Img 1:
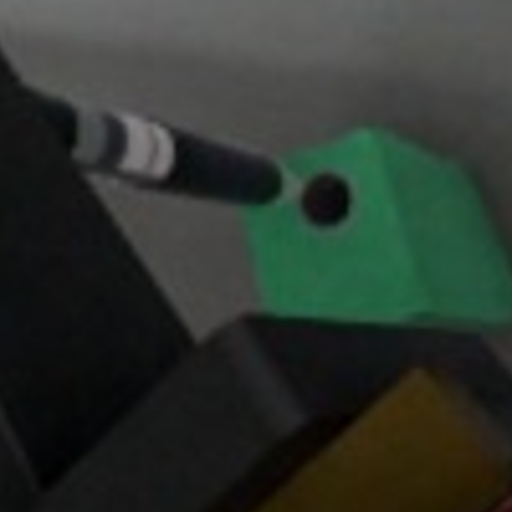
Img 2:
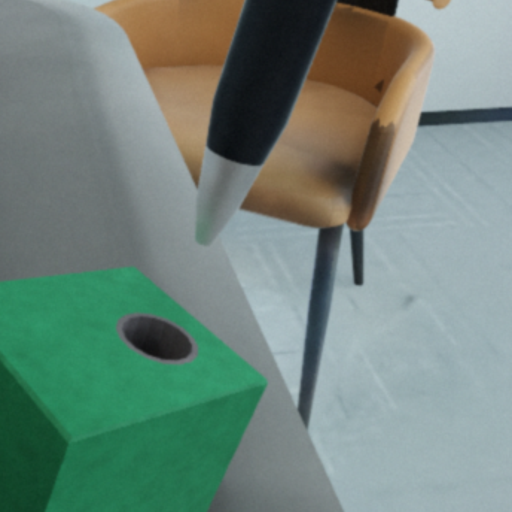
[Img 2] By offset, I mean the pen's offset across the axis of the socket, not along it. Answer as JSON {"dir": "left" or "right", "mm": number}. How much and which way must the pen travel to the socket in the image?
{"dir": "left", "mm": 1.2}
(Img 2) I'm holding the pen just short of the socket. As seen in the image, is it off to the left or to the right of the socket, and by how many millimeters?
To the right, 1.2 mm
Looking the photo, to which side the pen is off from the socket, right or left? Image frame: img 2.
Right
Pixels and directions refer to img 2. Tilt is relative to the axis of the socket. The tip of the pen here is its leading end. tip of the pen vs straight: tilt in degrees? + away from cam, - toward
+2°
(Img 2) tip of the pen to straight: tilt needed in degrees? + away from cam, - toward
-2°
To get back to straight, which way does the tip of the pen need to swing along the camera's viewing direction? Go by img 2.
Toward the camera
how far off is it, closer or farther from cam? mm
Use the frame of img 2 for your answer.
closer, 3.0 mm
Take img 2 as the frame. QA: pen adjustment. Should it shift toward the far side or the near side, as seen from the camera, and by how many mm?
Far side, 3.0 mm
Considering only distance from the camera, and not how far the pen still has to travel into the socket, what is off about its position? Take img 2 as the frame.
It is too close to the camera
